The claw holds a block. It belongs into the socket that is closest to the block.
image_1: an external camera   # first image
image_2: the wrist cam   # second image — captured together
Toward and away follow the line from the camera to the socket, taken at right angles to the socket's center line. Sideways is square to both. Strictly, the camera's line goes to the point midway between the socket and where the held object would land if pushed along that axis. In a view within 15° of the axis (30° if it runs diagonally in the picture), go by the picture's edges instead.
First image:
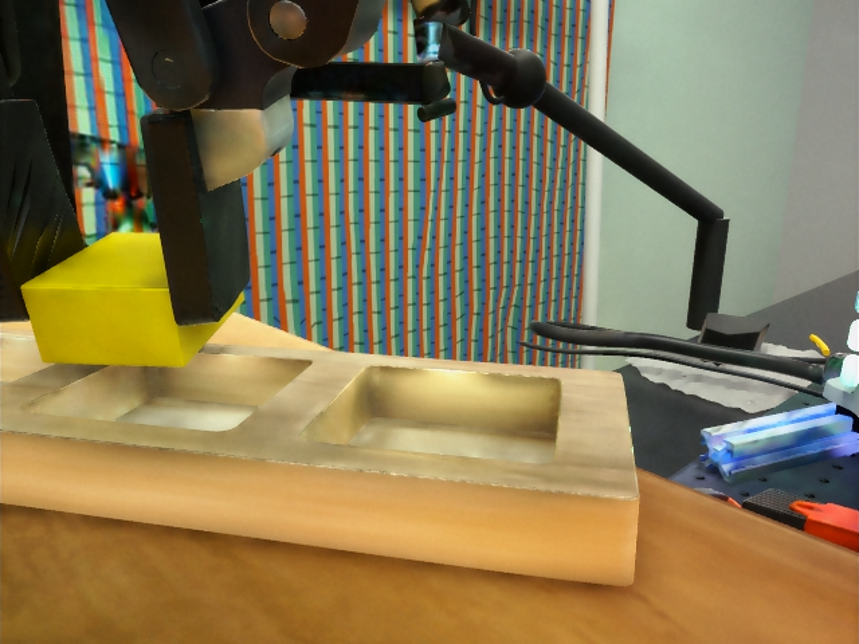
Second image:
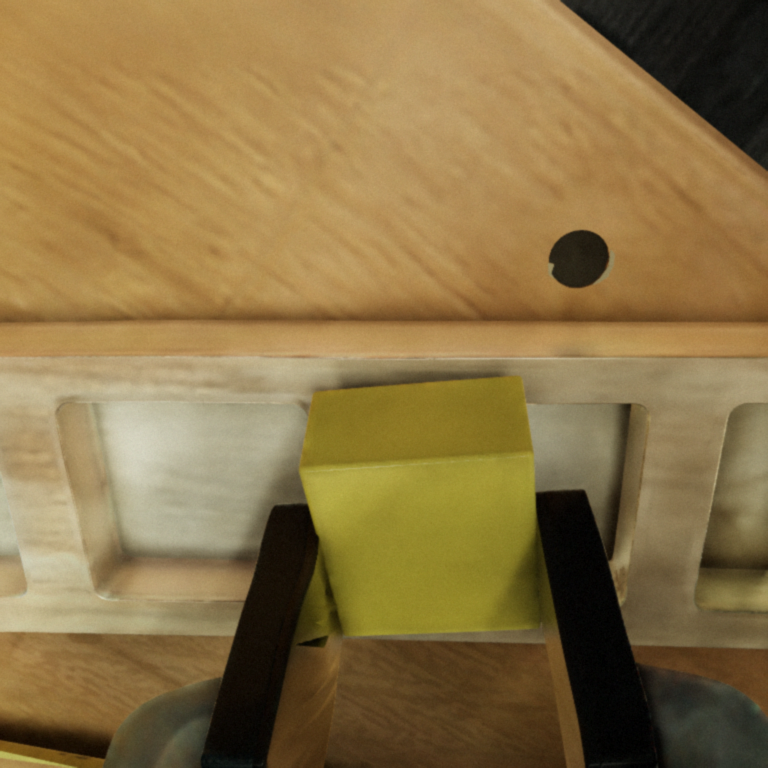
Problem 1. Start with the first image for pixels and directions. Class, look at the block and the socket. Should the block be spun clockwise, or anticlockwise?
clockwise

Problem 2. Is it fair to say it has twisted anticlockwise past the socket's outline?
Yes

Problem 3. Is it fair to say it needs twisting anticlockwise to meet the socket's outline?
No

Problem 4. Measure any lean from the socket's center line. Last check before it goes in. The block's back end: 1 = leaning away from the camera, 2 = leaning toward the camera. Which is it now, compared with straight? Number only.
2

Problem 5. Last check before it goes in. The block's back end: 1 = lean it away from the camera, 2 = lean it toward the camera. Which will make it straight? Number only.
1

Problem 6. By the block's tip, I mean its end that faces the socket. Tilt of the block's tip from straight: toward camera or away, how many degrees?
Away, 9°

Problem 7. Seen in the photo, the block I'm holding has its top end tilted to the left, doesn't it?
Yes

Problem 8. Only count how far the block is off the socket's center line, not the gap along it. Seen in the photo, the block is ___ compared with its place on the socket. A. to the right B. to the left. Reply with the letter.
B

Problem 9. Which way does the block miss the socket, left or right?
left

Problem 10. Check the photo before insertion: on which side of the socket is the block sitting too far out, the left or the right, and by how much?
The left, 4 mm

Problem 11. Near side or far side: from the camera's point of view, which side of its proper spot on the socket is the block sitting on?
Far side

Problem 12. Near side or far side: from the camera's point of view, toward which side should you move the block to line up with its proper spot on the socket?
Near side
